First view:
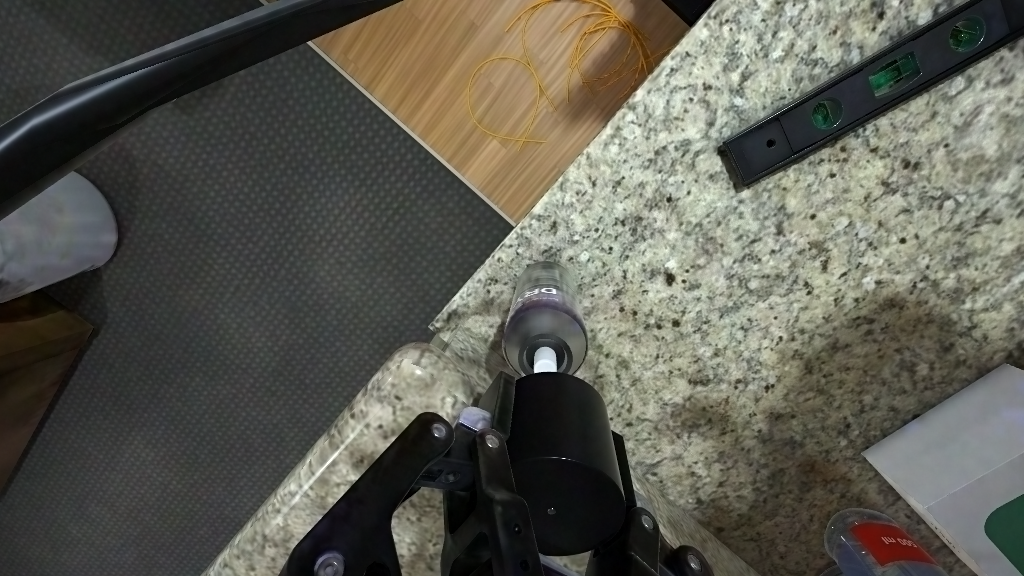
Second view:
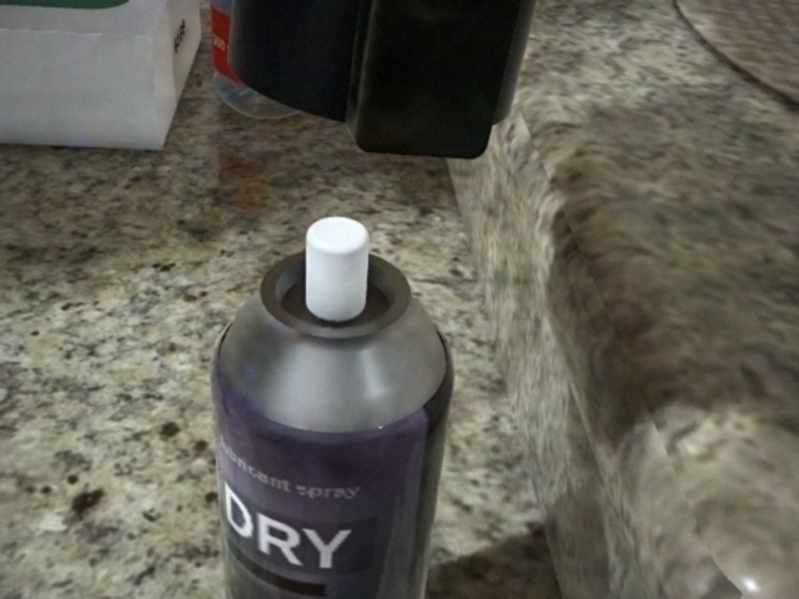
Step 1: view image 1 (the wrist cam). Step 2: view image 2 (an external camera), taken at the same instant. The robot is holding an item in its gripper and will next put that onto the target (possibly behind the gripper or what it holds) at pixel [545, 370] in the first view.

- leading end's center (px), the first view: x=550, y=417
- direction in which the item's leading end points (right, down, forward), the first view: [0.07, -0.42, 0.91]
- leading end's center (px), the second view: x=371, y=79
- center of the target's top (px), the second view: x=338, y=230
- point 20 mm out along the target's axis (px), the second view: x=341, y=135
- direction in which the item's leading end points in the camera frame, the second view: [-0.17, 0.85, 0.49]
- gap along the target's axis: 27.0 mm
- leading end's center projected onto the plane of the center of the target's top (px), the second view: x=364, y=208
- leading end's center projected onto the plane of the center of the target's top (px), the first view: x=549, y=387
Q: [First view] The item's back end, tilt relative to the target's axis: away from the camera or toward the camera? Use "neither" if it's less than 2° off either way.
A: away
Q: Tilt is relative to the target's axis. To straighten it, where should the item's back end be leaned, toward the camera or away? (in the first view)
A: It should be leaned toward the camera.
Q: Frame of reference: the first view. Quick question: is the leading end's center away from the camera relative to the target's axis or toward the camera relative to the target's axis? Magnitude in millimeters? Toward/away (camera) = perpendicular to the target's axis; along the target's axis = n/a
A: 9.7 mm away
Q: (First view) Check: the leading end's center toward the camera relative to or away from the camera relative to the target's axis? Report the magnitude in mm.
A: 9.7 mm away
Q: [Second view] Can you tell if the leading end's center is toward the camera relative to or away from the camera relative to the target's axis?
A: away
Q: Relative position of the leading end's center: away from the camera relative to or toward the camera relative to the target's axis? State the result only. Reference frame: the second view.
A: away
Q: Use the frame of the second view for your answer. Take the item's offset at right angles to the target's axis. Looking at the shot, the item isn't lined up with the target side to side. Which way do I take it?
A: Left
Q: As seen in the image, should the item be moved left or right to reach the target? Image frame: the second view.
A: Left
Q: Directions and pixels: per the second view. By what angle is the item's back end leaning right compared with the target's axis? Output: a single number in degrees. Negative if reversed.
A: +6
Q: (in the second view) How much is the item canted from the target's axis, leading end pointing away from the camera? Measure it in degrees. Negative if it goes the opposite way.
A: -7
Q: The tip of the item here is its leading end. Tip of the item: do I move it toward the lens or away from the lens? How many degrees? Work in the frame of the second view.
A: Away from the lens, 7°
